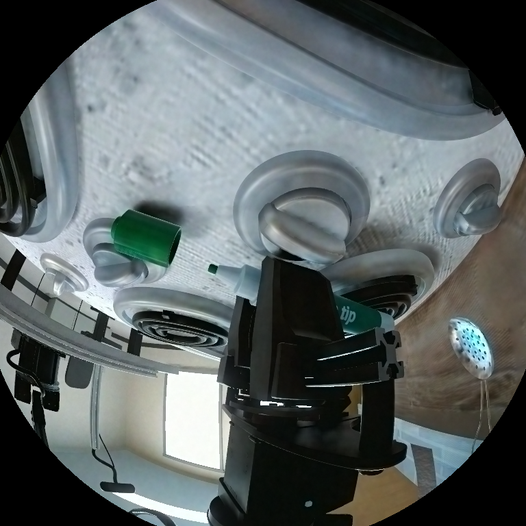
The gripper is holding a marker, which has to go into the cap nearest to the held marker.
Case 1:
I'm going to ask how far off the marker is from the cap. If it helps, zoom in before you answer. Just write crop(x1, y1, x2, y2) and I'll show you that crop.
crop(130, 160, 280, 310)
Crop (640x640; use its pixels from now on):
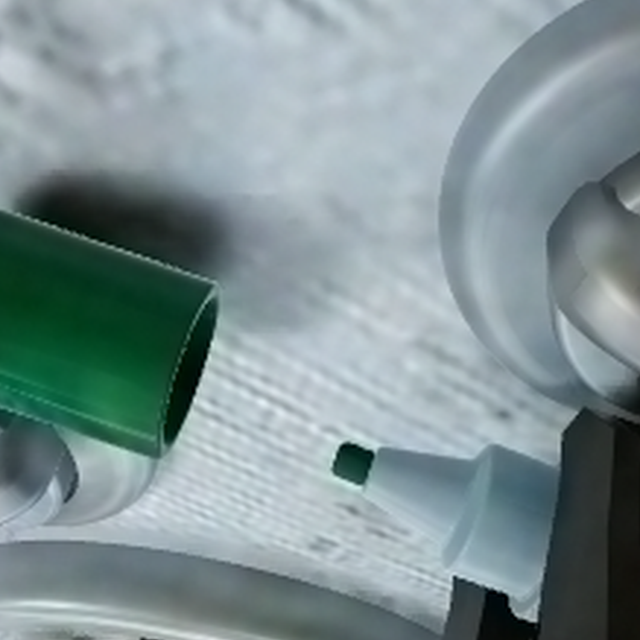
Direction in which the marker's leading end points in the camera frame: [-0.90, -0.36, -0.25]
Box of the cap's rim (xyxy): [164, 298, 216, 444]
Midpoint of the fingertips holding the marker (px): (639, 507)
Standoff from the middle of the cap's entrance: 15.4 mm
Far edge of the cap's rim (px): (200, 376)
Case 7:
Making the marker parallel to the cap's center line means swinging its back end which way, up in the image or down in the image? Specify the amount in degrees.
3° up
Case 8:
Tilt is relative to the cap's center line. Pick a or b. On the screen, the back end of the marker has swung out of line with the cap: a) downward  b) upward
a
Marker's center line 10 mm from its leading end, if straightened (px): (433, 487)
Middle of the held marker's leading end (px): (335, 456)
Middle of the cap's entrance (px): (190, 371)
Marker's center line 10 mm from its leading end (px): (431, 493)
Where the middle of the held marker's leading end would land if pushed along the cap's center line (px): (184, 407)
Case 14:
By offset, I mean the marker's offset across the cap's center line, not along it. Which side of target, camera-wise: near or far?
Far.
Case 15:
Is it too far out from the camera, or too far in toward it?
Too far out from the camera, 3.0 mm.
